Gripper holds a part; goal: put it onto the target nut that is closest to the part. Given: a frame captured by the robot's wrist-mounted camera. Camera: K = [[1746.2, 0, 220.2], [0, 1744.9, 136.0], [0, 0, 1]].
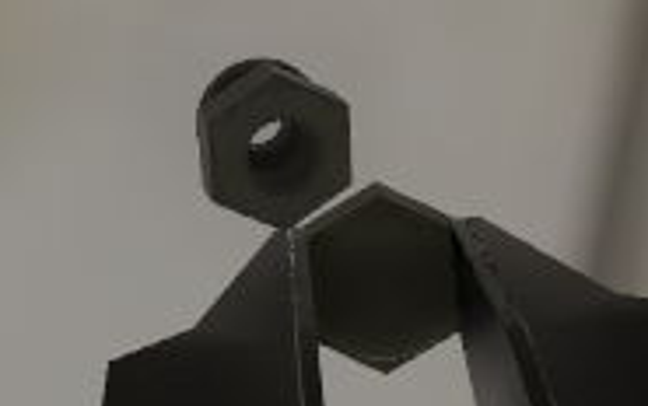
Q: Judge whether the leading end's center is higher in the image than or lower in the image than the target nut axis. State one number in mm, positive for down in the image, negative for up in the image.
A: 0.2

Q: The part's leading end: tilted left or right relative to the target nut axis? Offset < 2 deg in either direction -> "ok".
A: right

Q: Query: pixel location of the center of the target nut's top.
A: (283, 155)

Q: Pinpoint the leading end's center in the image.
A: (378, 267)

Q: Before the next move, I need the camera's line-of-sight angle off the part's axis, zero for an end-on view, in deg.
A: 22 deg

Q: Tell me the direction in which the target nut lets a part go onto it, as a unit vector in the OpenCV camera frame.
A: [-0.21, -0.27, 0.94]

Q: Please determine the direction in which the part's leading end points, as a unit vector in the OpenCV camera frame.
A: [0.00, -0.30, 0.96]

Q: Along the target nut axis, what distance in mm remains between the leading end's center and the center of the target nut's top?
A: 30.5 mm

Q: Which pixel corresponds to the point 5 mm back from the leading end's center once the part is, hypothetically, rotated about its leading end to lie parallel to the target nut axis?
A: (398, 289)

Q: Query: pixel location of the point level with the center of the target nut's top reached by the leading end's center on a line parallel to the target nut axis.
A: (283, 158)
